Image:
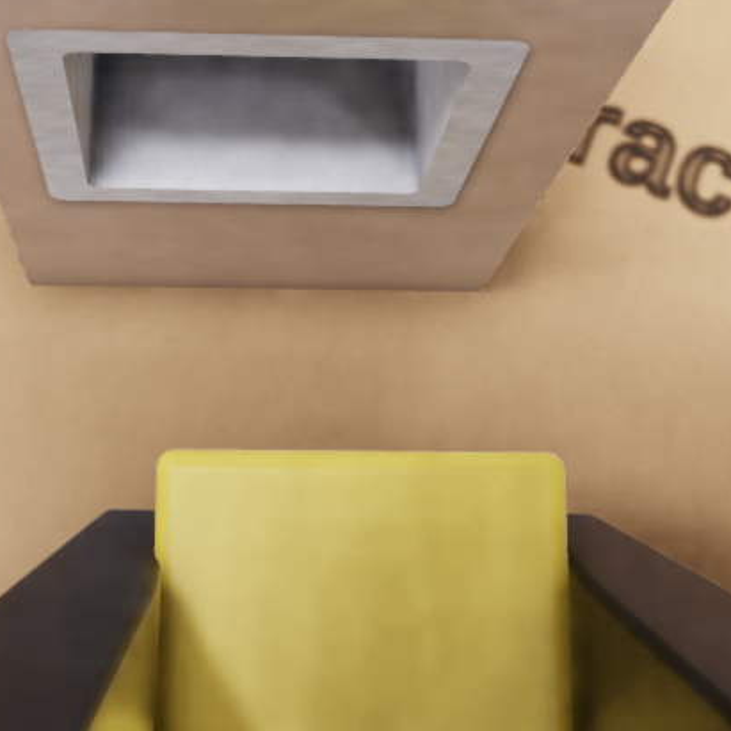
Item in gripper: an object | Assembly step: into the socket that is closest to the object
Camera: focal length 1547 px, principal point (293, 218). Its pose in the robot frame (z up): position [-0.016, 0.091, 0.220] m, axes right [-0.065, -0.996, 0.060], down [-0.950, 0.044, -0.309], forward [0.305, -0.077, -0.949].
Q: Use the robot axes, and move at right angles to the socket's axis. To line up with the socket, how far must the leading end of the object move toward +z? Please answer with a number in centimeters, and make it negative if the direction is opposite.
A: -0.02
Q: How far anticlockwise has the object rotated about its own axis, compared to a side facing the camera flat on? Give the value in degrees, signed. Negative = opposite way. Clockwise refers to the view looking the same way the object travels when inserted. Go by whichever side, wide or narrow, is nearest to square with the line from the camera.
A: -3
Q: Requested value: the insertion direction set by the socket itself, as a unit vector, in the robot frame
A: [1.00, -0.06, 0.00]
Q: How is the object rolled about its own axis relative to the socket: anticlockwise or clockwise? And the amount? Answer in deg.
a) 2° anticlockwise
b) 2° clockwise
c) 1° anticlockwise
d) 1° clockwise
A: a
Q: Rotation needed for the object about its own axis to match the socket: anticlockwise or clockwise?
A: clockwise
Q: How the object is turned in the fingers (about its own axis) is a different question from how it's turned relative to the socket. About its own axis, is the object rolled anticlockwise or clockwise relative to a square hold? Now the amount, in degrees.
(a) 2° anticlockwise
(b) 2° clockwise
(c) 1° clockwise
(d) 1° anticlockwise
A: a
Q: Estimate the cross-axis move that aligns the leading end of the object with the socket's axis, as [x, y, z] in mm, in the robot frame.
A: [0.4, 6.3, -0.2]
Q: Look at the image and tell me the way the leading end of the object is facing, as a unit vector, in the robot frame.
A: [0.99, -0.07, 0.09]
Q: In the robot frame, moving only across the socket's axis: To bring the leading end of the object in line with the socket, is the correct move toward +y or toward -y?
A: +y
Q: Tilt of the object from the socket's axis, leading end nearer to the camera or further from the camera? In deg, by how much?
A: nearer, 5°
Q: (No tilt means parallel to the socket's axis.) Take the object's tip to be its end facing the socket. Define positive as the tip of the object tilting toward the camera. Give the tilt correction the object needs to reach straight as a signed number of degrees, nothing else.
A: -5
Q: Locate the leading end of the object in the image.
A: (350, 463)
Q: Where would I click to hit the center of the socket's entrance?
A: (260, 131)
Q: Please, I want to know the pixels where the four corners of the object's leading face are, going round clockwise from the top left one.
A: (156, 447), (567, 451), (503, 475), (176, 472)
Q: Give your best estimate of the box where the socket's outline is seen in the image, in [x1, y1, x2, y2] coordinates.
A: [61, 51, 473, 193]
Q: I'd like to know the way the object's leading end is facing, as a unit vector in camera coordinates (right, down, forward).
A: [0.01, -0.98, 0.22]
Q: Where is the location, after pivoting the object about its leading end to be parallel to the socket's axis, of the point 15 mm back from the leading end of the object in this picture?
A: (353, 688)
